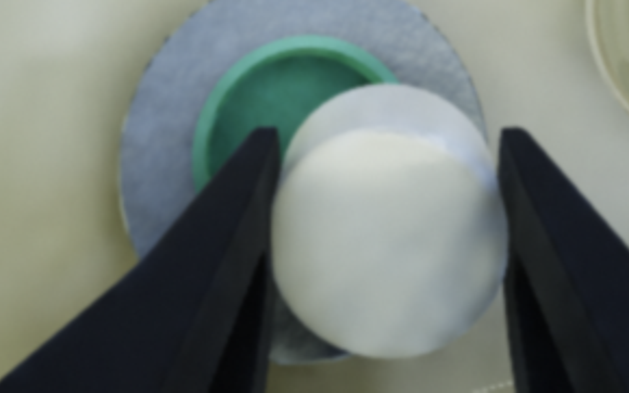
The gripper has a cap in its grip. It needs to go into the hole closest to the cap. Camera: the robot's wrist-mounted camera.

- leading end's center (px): (388, 189)
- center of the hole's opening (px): (309, 151)
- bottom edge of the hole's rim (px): (306, 265)
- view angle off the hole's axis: 4.3°

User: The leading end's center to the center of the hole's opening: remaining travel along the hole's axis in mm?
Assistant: Unclear from nearly end-on: probably 9 to 23 mm. A look from the side would settle it.
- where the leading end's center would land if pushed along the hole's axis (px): (371, 187)

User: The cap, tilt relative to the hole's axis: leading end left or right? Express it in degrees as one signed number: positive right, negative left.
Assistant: 8.9

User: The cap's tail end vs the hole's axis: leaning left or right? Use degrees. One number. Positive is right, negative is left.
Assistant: -8.9

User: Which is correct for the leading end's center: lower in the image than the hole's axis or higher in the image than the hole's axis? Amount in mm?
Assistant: lower, 5.5 mm

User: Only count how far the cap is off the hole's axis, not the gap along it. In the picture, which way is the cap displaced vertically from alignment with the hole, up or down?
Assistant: Down

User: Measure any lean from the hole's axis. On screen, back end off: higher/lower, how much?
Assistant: Lower, 25.0°

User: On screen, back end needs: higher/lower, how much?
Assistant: Higher, 25.0°
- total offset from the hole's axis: 11.5 mm
